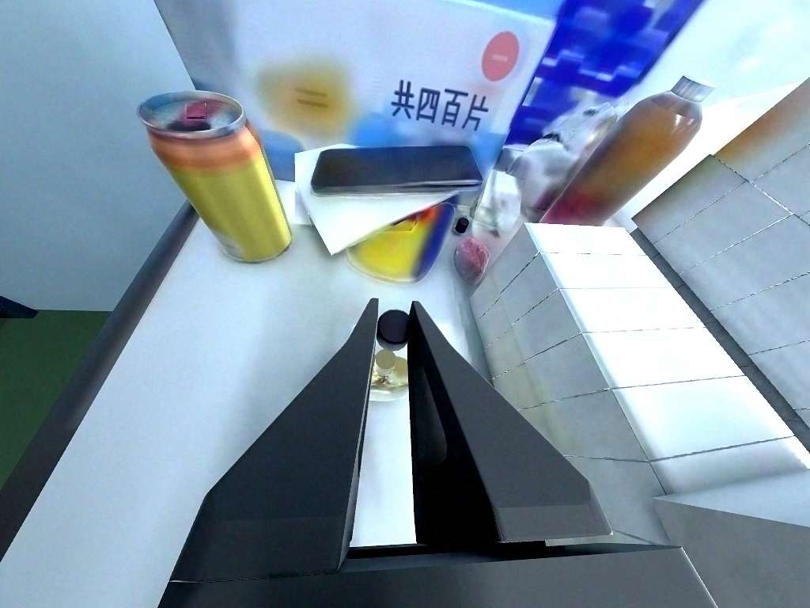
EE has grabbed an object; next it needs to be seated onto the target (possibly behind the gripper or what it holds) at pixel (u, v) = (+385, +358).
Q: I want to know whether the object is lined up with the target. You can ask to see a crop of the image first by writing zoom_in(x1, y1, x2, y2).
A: zoom_in(350, 290, 450, 390)
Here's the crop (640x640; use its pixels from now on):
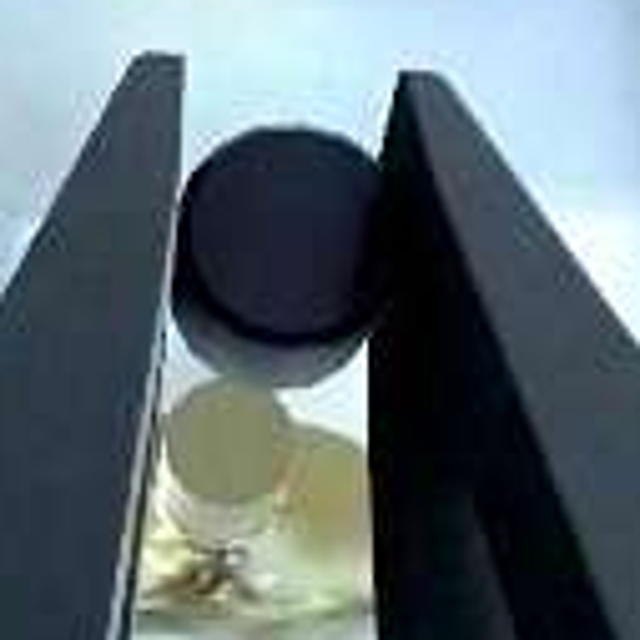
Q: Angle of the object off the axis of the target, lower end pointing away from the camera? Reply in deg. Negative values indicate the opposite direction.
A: 8.4
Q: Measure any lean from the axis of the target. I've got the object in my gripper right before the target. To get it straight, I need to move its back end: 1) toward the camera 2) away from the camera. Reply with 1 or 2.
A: 2
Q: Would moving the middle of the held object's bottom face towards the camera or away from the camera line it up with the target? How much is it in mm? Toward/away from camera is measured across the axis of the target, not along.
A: 1.8 mm towards
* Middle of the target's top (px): (230, 440)
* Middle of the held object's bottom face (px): (274, 287)
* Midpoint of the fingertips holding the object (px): (283, 121)
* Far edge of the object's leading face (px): (299, 188)
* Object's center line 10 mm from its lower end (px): (289, 247)
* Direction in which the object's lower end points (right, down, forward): [-0.14, 0.38, 0.91]
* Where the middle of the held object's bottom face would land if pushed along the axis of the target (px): (240, 421)
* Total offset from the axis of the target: 1.9 mm
